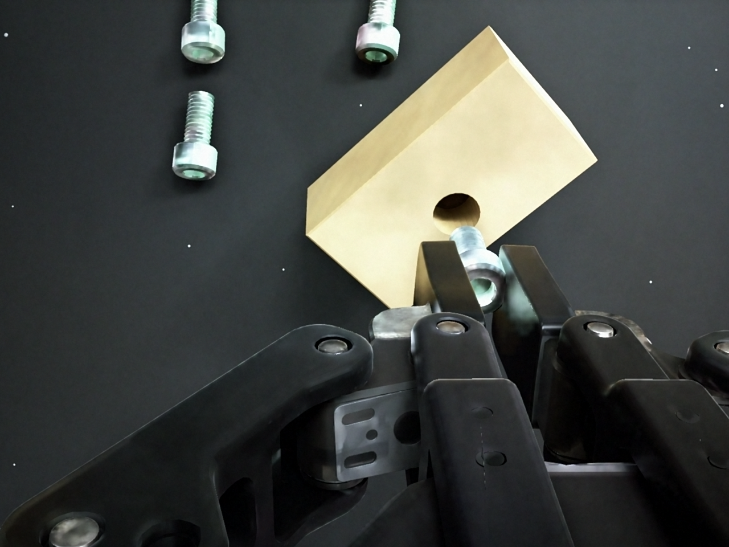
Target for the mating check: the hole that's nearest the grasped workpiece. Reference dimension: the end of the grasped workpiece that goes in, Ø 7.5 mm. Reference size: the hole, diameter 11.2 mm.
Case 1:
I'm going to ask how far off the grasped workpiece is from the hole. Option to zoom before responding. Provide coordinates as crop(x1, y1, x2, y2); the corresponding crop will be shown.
crop(390, 190, 570, 370)
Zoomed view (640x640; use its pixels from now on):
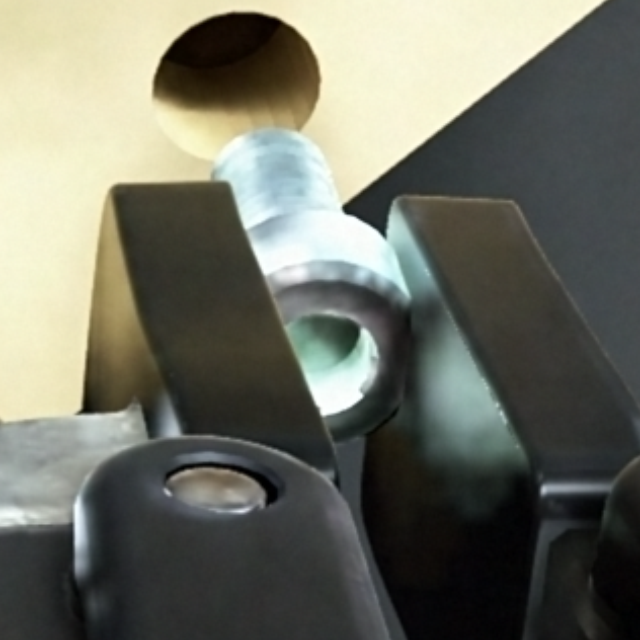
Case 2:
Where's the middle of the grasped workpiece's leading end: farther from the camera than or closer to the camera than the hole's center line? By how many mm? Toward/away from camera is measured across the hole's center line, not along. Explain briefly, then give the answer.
Leading end at x=269, y=182, hole at x=236, y=87
Gap along the axis ≈ 9.6 mm
Pushed straight in, it lands at x=247, y=111
Its miss has a component of 25.6 px farther from the camera
Scale that way ≈ 13.2 px/mm
Offset = 25.6 / 13.2 = 1.9 mm
Final answer: farther, 1.9 mm
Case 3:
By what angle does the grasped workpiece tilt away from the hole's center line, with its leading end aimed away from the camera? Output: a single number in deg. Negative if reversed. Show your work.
If it were straight, the grasped workpiece would be seen about 31° from end-on
It's seen about 26° from end-on
Its back end leans 31 - 26 = 5° closer to the camera, so its leading end points farther from the camera
Final answer: 5
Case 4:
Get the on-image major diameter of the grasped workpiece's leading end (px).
120 px
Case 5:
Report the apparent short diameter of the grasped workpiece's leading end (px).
106 px
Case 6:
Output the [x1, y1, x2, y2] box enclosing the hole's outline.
[151, 11, 321, 161]
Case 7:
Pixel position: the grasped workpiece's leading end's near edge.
x=253, y=130
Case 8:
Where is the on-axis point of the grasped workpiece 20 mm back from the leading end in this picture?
x=310, y=330
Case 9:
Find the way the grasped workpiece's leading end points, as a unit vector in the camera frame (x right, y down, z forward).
[-0.01, -0.46, 0.89]
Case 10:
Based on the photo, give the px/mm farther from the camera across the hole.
13.3
